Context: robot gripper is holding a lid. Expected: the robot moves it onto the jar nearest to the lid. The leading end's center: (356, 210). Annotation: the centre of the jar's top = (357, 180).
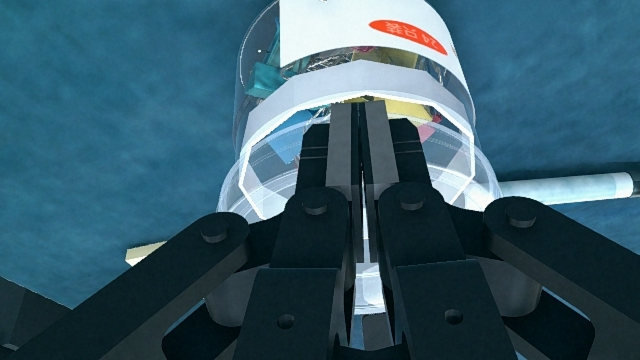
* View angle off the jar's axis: 53 deg
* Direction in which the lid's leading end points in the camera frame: [-0.02, -0.77, 0.63]
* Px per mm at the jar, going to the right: 2.6
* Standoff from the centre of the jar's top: 14 mm
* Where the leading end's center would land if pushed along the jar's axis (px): (353, 179)
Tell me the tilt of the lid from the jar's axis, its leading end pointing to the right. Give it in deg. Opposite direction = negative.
2
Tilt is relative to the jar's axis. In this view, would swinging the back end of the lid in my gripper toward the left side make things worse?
Yes
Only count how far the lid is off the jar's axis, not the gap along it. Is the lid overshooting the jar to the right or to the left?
left
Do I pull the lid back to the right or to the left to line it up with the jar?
right
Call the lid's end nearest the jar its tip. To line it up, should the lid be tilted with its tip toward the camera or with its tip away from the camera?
Tilt it 2° with its tip toward the camera.
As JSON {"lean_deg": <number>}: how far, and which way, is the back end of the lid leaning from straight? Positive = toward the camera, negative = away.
{"lean_deg": 2}
